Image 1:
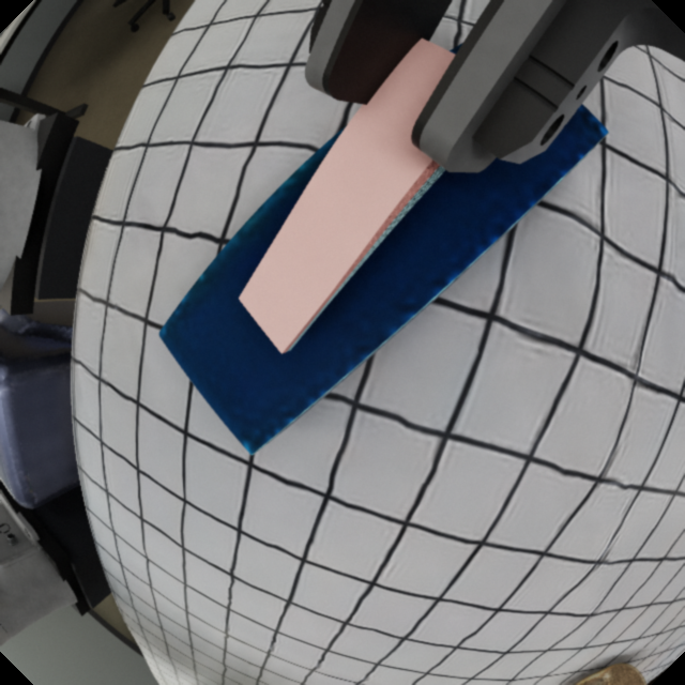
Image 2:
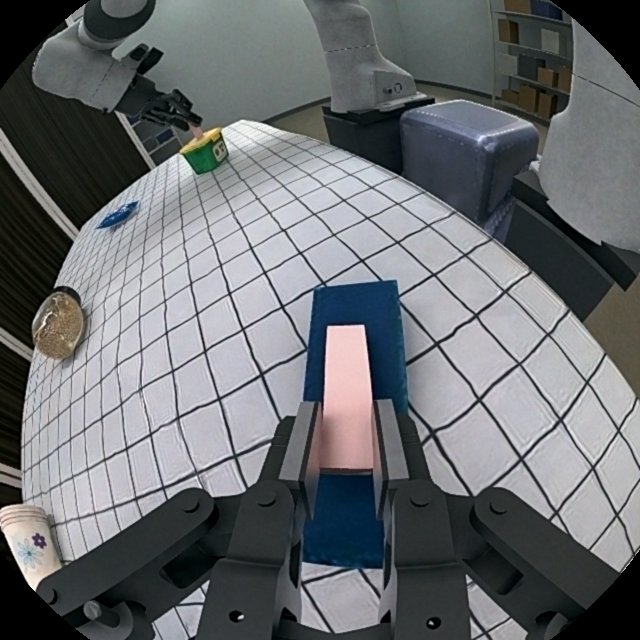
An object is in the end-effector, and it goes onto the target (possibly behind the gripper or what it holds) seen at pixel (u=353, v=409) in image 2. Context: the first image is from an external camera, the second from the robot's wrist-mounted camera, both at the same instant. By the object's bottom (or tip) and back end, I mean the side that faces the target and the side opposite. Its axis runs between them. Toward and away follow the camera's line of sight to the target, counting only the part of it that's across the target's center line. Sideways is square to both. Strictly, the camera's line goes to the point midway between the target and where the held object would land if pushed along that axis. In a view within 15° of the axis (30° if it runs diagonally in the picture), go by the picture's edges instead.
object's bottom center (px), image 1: (359, 202)
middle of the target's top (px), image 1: (378, 211)
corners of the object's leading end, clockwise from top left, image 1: (433, 61), (507, 105), (292, 349), (248, 295)
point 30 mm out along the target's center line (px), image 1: (359, 163)
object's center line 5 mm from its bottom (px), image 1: (349, 197)
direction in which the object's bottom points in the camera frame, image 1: [0.45, -0.19, 0.87]
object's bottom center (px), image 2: (346, 392)
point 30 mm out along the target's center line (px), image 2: (343, 391)
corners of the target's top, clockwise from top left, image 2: (313, 286), (397, 278), (404, 570), (287, 560)
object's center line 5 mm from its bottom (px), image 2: (346, 386)
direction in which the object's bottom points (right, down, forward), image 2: [0.12, 0.72, 0.68]
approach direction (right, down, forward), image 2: [0.24, 0.53, 0.82]
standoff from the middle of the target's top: 16.6 mm
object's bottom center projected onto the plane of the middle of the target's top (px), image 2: (352, 402)
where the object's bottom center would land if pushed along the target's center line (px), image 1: (370, 222)
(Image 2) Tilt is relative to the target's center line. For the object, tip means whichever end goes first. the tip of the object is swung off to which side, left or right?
left
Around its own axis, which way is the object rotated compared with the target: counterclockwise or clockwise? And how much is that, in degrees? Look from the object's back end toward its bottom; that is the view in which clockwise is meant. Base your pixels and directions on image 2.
counterclockwise, 3°
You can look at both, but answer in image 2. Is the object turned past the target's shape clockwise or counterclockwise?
counterclockwise
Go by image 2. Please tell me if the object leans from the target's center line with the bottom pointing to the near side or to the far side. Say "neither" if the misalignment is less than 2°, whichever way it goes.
near side
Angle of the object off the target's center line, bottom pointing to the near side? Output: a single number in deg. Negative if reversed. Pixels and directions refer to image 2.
+9
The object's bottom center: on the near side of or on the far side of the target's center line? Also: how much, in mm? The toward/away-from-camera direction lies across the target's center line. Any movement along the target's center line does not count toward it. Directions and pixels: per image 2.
far side, 3.6 mm
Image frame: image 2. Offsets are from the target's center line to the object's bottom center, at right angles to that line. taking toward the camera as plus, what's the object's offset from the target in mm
-3.6 mm
